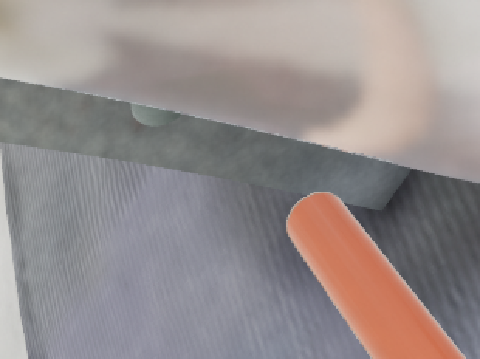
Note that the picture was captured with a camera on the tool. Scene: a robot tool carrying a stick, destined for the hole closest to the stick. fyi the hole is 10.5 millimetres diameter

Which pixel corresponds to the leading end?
(314, 218)

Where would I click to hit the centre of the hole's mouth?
(163, 96)

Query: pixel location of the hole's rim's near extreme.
(148, 74)

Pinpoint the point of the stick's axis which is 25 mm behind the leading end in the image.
(399, 333)

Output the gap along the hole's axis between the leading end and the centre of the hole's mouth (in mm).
35 mm

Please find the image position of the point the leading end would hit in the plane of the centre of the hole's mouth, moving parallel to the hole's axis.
(220, 82)

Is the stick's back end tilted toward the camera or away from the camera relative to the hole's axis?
Toward

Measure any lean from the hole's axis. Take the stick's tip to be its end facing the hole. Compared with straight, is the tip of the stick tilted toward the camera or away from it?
The tip is tilted 9.5° away from the camera.

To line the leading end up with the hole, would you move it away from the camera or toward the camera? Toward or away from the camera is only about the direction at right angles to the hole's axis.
Toward

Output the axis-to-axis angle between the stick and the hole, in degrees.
9.5 deg
